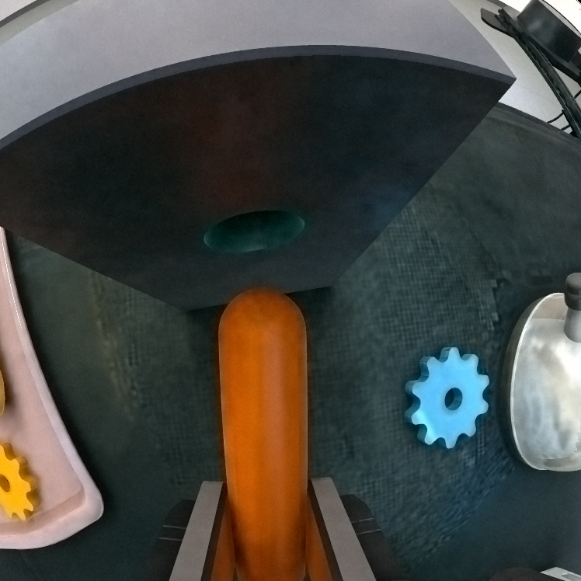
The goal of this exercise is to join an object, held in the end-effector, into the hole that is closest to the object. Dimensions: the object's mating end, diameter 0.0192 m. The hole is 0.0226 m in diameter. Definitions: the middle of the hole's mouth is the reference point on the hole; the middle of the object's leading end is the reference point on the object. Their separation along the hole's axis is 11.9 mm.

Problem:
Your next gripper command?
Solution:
Swing the object's back end 8.4° right and 4.2° closer to the camera, pivoting on its leading end. Shift the object 1.6 mm closer to the camera. Then push it straight in.

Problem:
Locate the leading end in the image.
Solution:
(261,287)

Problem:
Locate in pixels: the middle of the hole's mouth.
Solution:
(254,234)

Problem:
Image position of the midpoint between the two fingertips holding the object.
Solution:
(268,525)

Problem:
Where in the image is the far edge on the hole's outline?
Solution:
(257,250)

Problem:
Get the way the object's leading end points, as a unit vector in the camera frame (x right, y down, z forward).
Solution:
[-0.02, -1.00, 0.01]

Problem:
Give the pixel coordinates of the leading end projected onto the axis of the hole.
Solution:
(263,285)

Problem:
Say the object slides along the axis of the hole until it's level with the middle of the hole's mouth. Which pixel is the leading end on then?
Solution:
(252,236)
